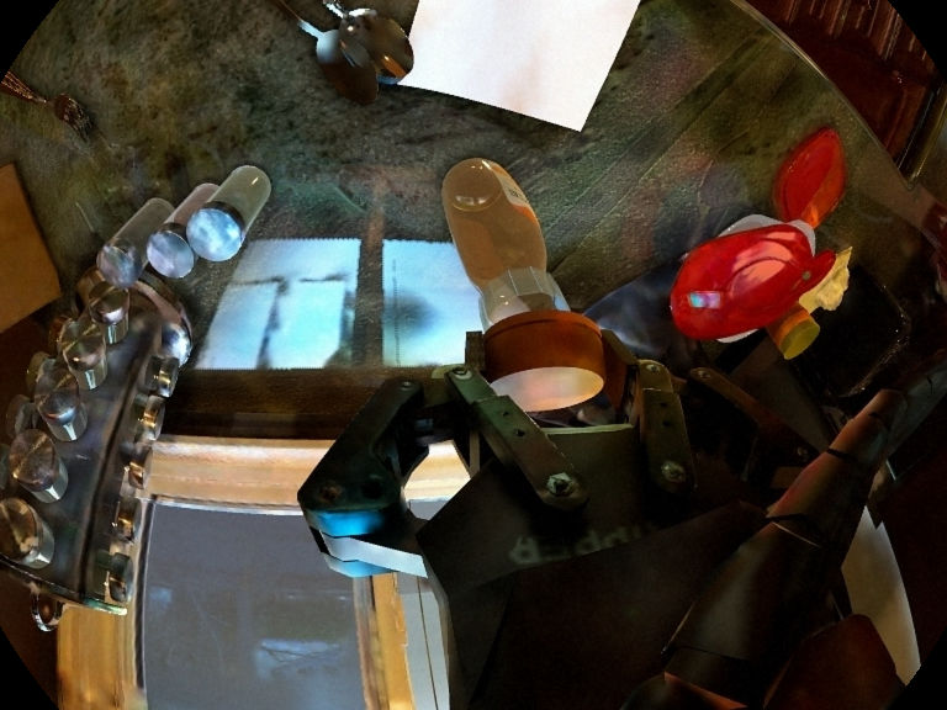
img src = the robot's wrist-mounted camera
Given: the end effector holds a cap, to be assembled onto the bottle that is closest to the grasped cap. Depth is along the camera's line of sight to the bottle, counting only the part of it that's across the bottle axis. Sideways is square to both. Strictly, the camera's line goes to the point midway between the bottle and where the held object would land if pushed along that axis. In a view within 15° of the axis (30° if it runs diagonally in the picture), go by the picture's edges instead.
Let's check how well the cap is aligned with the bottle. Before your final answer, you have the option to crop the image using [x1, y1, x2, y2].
[390, 180, 630, 420]
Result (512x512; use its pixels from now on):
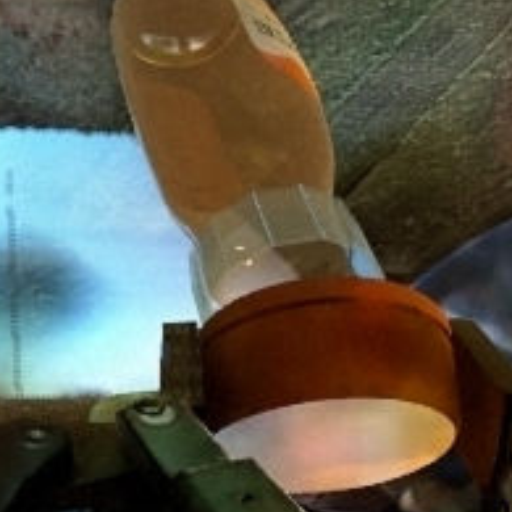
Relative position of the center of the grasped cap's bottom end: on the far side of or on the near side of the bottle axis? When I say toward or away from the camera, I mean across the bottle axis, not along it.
Near side
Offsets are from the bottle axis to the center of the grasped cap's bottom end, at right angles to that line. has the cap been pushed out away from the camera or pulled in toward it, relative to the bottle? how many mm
pulled in toward the camera, 20.1 mm
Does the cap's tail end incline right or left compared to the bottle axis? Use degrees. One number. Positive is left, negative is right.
13
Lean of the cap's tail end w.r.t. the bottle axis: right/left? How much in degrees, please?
Left, 13°
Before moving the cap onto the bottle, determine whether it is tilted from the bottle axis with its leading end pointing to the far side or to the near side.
Near side
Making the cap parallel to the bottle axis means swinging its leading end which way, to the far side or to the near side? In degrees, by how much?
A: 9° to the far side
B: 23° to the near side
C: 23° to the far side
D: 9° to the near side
A
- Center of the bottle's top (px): [295, 309]
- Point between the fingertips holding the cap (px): [315, 354]
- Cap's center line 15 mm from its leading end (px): [327, 411]
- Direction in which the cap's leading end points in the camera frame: [-0.01, -0.88, 0.47]
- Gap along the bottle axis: 29.9 mm
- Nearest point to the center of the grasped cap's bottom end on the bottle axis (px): [329, 401]
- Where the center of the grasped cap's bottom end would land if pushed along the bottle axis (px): [283, 251]
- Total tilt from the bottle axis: 16°
